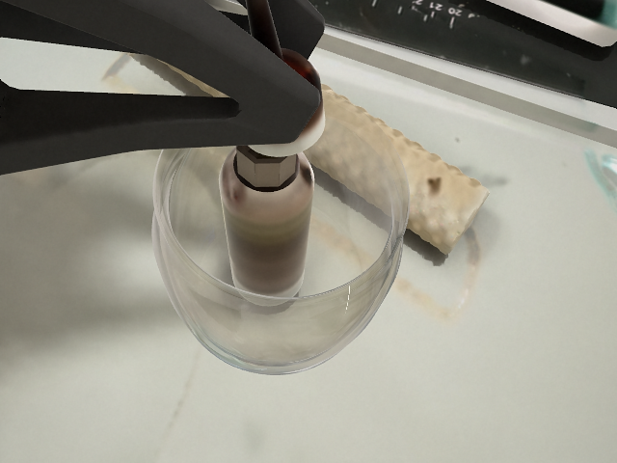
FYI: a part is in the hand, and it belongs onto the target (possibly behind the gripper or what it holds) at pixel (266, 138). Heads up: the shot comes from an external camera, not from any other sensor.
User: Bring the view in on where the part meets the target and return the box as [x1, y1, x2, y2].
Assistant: [150, 0, 380, 230]
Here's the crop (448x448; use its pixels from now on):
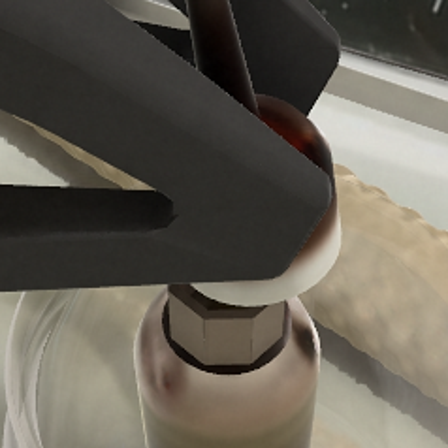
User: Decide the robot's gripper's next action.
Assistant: Tilt the part's top 10.4° right and 3.9° to the near side, pivoting on its bottom. Move the part 4 mm left. Then slide it straight on.
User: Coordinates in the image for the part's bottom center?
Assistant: (259, 248)
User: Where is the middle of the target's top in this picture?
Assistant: (226, 271)
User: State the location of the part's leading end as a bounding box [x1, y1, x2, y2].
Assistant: [178, 187, 342, 313]
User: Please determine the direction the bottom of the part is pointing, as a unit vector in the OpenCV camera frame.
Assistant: [0.11, 0.54, 0.84]
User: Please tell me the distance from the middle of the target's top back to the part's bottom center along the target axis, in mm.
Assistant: 5 mm
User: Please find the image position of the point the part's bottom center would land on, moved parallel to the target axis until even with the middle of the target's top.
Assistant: (258, 273)
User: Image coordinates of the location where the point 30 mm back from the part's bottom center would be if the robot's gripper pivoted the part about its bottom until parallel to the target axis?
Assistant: (270, 60)
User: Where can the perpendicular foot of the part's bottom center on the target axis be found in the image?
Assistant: (227, 245)
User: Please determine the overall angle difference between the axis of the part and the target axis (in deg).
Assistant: 11.1°
